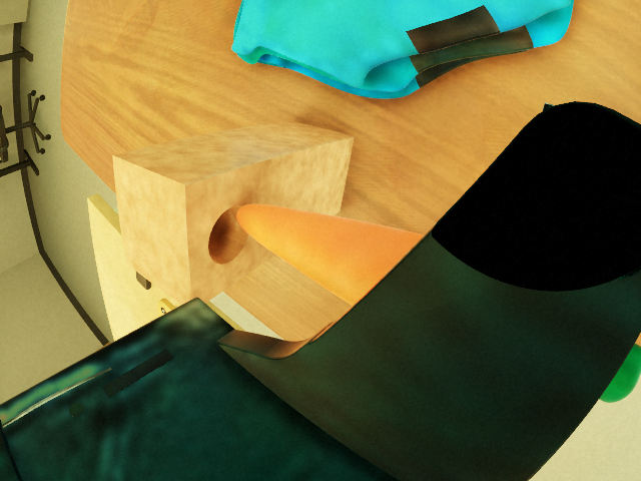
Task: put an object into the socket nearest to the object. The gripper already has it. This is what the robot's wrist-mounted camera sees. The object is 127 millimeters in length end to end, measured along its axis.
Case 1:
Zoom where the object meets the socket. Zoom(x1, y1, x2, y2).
zoom(170, 80, 450, 360)
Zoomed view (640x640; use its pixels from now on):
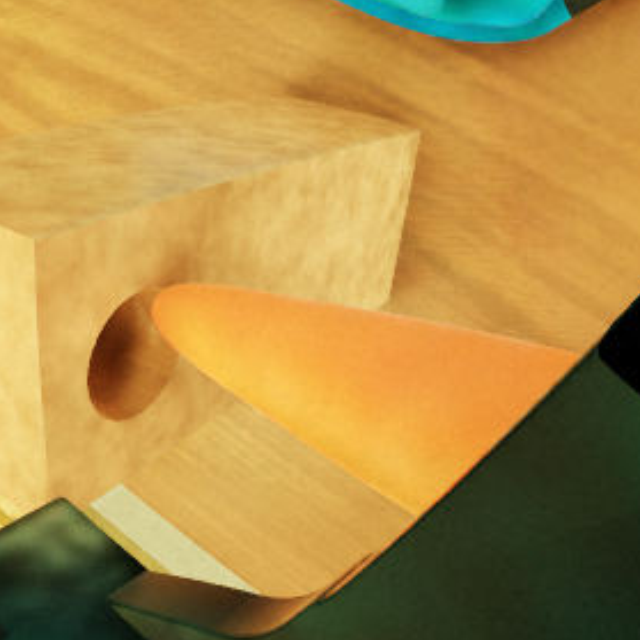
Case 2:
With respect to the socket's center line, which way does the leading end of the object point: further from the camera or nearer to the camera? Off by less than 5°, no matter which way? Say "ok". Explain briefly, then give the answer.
Leading end at (157, 303)
30 mm back along its center line: (359, 386)
If it were straight, that would be at (355, 386)
The difference has a component of 4.4 px further from the camera
At about 2.94 px/mm, that's 4.4 / 2.94 = 1.5 mm
Its back end leans asin(1.5 / 30) = 3° that way, so its leading end points nearer to the camera
Answer: ok
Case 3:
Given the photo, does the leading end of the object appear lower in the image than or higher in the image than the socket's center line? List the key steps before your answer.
Leading end at (157, 303), socket at (138, 356)
Gap along the axis ≈ 0.0 mm
Pushed straight in, it lands at (157, 303)
Its miss has a component of 56.1 px toward the top of the picture
Scale that way ≈ 7.57 px/mm
Offset = 56.1 / 7.57 = 7.4 mm
Answer: Higher
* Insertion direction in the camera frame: [-0.86, -0.35, 0.36]
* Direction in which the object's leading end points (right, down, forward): [-0.88, -0.36, 0.31]
